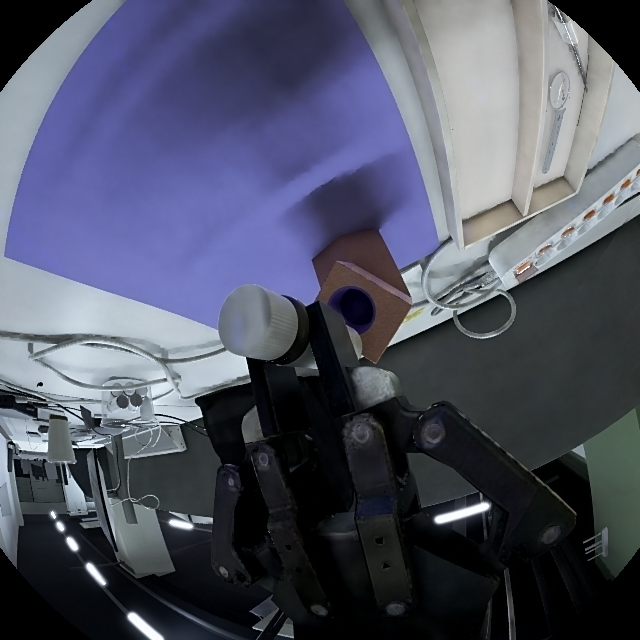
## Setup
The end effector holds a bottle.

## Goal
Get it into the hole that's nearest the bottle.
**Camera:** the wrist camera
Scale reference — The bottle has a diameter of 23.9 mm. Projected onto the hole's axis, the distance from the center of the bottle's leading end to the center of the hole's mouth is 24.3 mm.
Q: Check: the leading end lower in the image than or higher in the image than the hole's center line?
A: Lower
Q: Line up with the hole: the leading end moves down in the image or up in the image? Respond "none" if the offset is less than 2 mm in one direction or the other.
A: Up
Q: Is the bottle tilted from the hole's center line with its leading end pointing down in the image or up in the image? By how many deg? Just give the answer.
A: 21° down
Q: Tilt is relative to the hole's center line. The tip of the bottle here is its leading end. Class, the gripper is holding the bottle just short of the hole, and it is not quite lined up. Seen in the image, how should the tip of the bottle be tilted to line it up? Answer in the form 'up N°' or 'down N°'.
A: up 21°
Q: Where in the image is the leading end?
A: [342, 348]
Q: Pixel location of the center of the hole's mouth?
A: [350, 311]
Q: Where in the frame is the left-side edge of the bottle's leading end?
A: [322, 346]
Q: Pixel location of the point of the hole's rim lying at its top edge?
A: [351, 288]
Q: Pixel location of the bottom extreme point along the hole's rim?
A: [350, 333]
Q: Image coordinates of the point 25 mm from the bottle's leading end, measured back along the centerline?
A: [322, 342]
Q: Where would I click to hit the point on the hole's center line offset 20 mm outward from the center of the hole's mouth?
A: [342, 316]
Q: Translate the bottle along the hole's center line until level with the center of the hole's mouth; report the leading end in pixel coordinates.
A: [352, 337]
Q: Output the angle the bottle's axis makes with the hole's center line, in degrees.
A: 22
